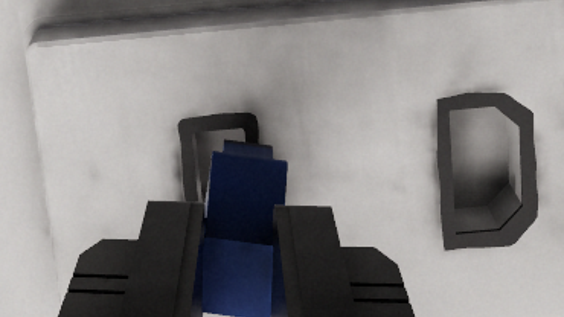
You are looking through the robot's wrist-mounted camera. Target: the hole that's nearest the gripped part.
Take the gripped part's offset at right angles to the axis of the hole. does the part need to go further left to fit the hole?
yes
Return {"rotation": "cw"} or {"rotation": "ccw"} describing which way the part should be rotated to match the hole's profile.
{"rotation": "ccw"}
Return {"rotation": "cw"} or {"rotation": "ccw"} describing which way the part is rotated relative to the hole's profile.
{"rotation": "cw"}
